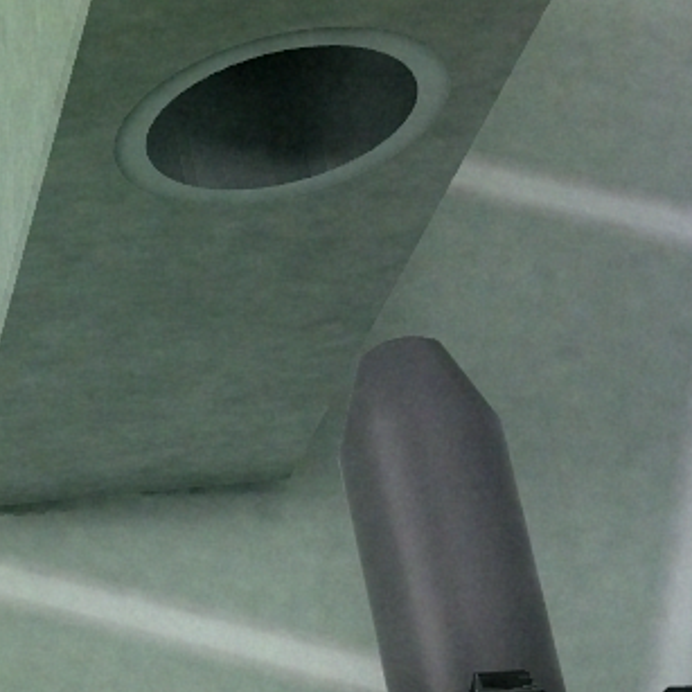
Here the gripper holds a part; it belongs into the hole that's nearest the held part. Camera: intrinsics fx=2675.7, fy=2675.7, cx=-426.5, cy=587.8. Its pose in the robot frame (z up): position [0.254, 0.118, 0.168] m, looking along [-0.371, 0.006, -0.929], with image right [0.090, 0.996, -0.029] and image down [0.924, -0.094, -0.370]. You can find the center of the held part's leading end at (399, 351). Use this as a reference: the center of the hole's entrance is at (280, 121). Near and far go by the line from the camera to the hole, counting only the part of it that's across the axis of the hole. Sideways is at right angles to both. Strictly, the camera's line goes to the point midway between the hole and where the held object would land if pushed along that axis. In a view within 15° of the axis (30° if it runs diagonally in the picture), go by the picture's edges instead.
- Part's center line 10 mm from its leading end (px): (440, 534)
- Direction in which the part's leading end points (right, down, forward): [-0.09, -0.93, 0.36]
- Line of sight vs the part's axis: 67°
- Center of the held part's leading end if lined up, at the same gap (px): (328, 338)
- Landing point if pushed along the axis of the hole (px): (349, 136)
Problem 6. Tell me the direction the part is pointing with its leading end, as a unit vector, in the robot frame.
[-1.00, 0.00, 0.01]
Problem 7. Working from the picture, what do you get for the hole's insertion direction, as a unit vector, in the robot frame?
[-1.00, 0.00, 0.00]
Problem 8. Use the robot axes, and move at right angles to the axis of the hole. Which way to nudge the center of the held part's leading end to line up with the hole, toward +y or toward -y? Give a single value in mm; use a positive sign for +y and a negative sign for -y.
-4.1
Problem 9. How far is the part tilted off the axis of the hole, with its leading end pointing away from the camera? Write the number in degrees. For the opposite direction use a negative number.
-1
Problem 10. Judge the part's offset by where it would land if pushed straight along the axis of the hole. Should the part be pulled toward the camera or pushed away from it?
pulled
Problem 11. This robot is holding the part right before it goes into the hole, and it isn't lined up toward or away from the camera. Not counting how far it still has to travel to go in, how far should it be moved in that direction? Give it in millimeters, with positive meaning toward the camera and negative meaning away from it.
+3.4 mm
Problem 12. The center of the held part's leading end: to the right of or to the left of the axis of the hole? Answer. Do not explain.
Right
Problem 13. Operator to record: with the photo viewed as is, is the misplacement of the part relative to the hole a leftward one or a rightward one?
Rightward
